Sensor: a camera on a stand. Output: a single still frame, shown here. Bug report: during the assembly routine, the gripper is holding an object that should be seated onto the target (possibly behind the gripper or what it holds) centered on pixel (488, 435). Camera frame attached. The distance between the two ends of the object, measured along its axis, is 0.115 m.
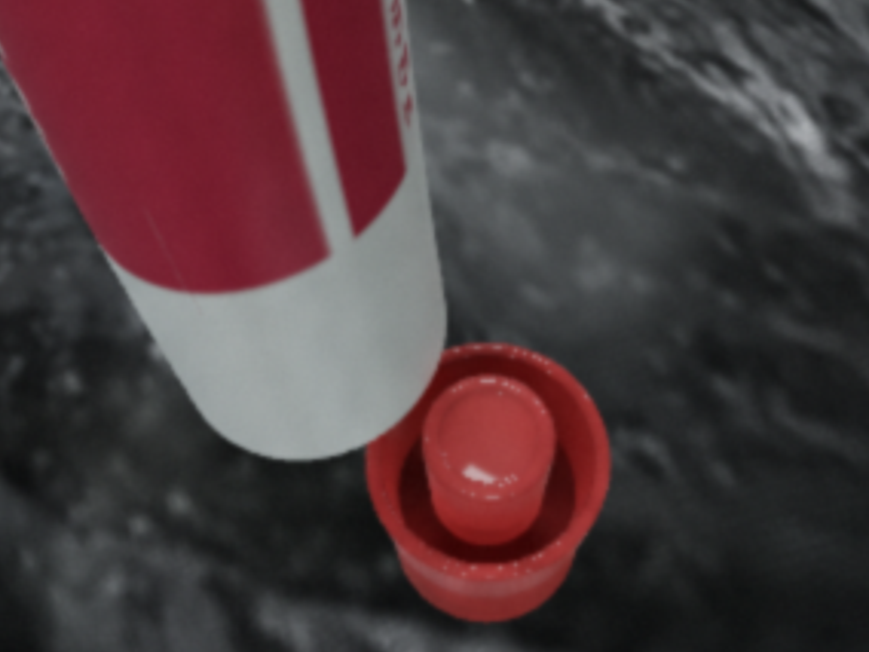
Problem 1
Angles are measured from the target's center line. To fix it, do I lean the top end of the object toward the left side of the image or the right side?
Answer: Right side
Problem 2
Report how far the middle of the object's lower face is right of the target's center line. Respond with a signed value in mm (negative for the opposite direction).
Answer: -10.7
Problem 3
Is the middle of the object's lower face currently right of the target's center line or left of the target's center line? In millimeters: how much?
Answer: Left, 10.7 mm
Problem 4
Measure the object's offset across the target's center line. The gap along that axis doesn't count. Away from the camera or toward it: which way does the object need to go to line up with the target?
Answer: toward
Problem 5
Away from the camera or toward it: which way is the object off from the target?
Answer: away
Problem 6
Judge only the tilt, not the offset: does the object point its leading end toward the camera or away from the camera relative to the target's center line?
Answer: Toward
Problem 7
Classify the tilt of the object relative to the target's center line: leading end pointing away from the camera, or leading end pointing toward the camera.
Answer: Toward
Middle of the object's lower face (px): [314, 336]
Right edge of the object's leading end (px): [447, 312]
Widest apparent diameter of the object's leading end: 271 px
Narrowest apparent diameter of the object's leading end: 232 px
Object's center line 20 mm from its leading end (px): [241, 127]
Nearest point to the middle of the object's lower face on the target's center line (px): [491, 370]
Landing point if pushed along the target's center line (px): [334, 406]
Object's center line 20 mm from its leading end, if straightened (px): [269, 161]
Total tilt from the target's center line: 7°
